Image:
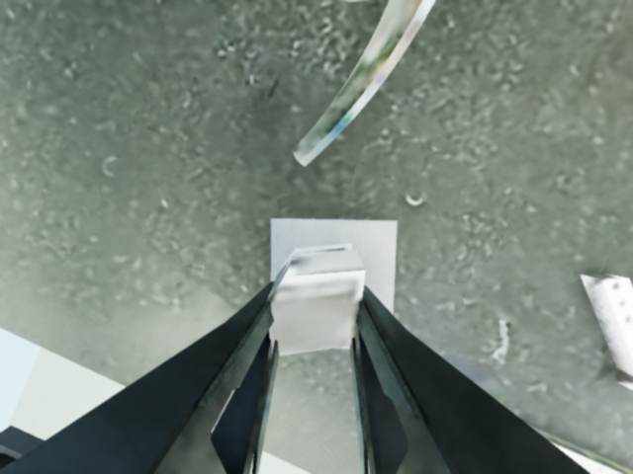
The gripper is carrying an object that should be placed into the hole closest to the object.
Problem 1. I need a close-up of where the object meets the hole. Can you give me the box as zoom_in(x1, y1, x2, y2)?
zoom_in(230, 200, 420, 390)
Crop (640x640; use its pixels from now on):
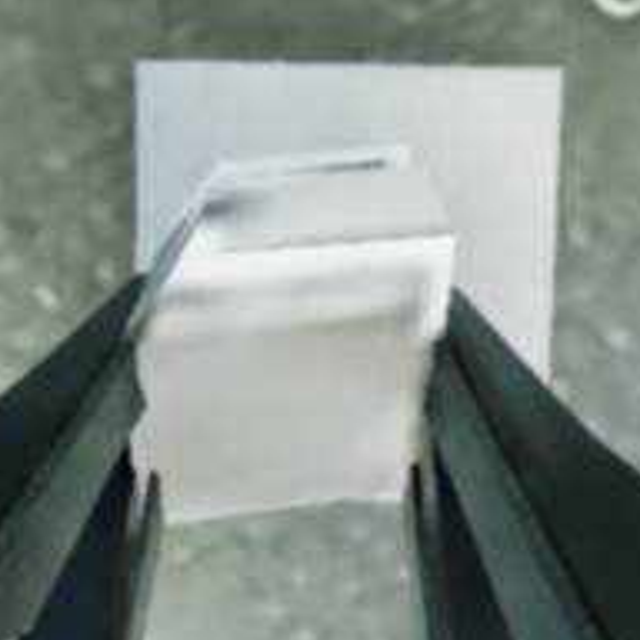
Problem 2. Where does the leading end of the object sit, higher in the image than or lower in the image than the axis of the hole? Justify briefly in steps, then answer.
Leading end at [286, 308], hole at [286, 282]
Gap along the axis ≈ 32.0 mm
Pushed straight in, it lands at [288, 249]
Its miss has a component of 33.1 px up in the image
Scale that way ≈ 5.86 px/mm
Offset = 33.1 / 5.86 = 5.6 mm
=> higher
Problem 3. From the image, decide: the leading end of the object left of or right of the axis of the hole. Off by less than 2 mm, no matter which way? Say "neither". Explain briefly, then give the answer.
Leading end at [286, 308], hole at [286, 282]
Gap along the axis ≈ 32.0 mm
Pushed straight in, it lands at [288, 249]
Its miss has a component of 1.9 px right
Scale that way ≈ 5.96 px/mm
Offset = 1.9 / 5.96 = 0.3 mm
=> neither
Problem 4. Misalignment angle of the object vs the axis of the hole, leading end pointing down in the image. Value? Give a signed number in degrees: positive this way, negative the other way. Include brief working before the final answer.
Leading end at [286, 308]
20 mm back along its center line: [281, 407]
If it were straight, that would be at [283, 368]
The difference has a component of 40.6 px down in the image
At about 9.44 px/mm, that's 40.6 / 9.44 = 4.3 mm
Its rear end leans asin(4.3 / 20) = 12° that way, so its leading end points up in the image
=> -12
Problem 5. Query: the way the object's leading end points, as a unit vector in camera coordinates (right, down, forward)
[0.02, -0.29, 0.96]
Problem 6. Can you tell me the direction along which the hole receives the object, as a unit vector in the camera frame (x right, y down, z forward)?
[0.01, -0.08, 1.00]
